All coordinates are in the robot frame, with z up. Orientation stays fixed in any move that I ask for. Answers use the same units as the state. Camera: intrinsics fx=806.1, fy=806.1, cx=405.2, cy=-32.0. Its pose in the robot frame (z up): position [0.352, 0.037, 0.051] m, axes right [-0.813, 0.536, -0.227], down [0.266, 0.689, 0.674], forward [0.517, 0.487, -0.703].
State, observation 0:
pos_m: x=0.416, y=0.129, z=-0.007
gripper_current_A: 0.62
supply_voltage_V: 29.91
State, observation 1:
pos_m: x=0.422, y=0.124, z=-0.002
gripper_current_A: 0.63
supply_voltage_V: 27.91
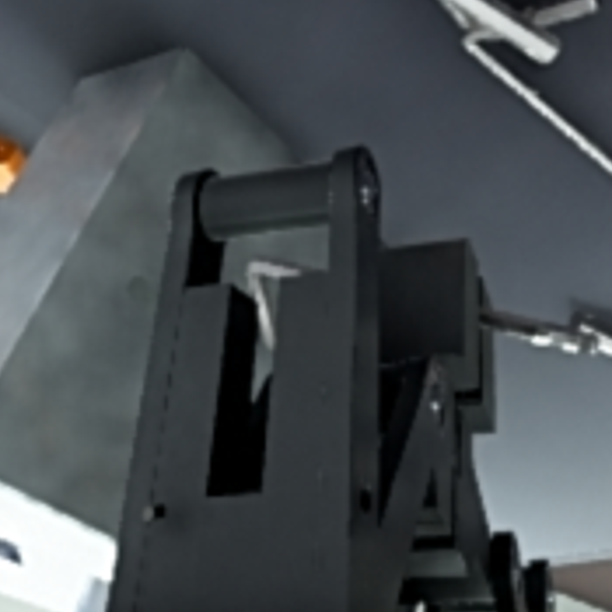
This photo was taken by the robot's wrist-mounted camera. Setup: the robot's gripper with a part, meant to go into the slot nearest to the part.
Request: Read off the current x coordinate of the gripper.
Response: 0.422 m
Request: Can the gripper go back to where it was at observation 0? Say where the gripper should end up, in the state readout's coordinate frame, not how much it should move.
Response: x=0.416, y=0.129, z=-0.007
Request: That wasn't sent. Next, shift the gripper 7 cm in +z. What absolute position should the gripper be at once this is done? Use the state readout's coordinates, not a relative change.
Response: x=0.422, y=0.124, z=0.068
